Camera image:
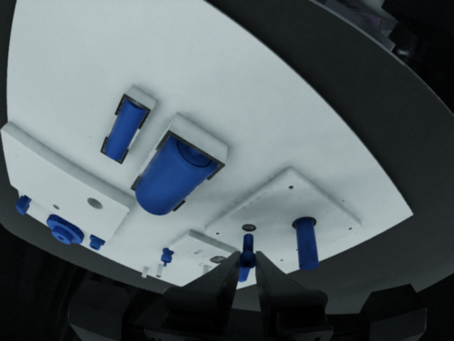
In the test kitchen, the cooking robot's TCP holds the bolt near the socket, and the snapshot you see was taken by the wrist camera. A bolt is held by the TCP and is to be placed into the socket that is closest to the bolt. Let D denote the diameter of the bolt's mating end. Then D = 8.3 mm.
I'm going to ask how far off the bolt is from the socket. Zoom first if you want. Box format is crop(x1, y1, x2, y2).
crop(190, 190, 290, 290)
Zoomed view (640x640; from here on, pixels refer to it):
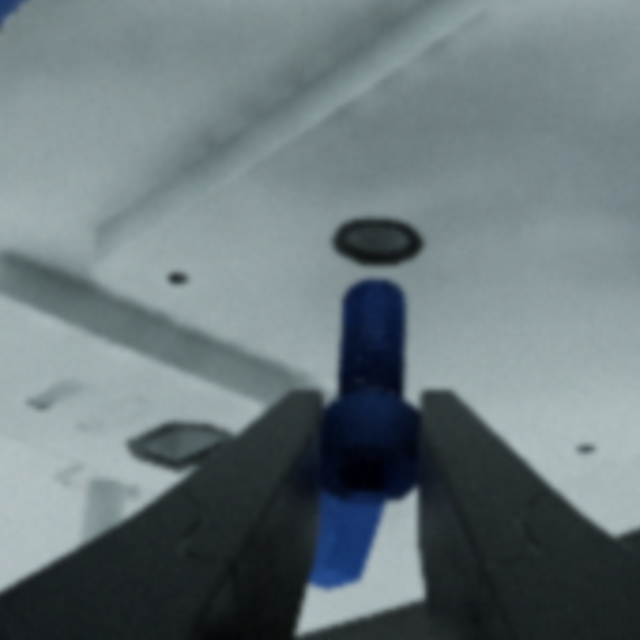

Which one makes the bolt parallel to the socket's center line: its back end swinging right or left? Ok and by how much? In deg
1 degree left

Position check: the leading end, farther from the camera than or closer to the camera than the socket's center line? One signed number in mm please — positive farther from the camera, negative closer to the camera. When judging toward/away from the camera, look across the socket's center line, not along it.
-6.6

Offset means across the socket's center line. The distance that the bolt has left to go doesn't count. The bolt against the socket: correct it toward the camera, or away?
away

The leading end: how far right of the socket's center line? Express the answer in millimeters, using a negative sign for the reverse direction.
-0.1

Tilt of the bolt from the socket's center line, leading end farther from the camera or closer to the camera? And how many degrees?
12 degrees farther

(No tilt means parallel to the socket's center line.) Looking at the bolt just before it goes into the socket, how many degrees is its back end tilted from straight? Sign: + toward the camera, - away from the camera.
+12°
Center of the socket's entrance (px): (377, 242)
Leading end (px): (374, 299)
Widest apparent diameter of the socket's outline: 63 px
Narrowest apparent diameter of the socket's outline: 32 px
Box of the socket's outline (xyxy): [346, 226, 409, 258]
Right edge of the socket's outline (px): (409, 243)
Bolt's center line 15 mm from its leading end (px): (372, 388)
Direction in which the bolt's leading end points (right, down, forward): [0.08, -0.53, 0.84]
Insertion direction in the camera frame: [0.09, -0.70, 0.71]
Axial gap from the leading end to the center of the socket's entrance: 12.7 mm
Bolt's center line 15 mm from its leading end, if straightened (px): (369, 401)
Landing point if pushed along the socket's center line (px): (377, 217)
